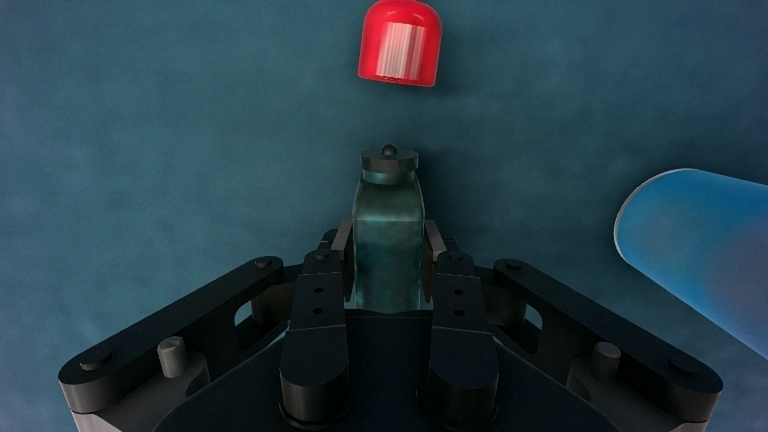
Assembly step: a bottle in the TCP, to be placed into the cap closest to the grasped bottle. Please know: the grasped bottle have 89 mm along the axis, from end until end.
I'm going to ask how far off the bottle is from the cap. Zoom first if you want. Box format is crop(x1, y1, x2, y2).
crop(250, 0, 600, 350)
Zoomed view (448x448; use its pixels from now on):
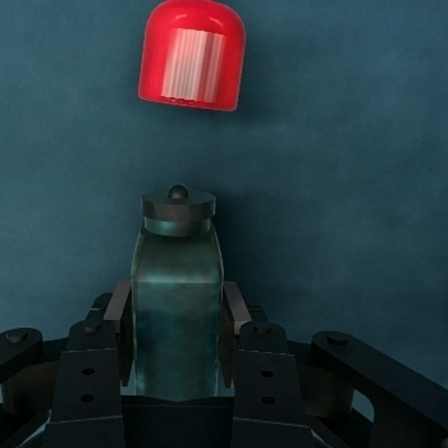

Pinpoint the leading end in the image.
(178, 184)

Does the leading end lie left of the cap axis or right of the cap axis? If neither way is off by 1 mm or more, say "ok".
ok

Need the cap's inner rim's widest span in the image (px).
85

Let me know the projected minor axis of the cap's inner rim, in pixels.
2

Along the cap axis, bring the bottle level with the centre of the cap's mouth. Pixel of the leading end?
(188, 104)

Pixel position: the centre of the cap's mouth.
(187, 104)

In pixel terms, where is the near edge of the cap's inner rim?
(186, 105)

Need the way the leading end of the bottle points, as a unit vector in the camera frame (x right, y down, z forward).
[0.01, -0.93, -0.38]

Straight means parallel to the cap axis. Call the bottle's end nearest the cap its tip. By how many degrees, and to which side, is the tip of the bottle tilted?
7° to the left

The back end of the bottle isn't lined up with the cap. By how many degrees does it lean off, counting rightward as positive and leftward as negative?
+7°
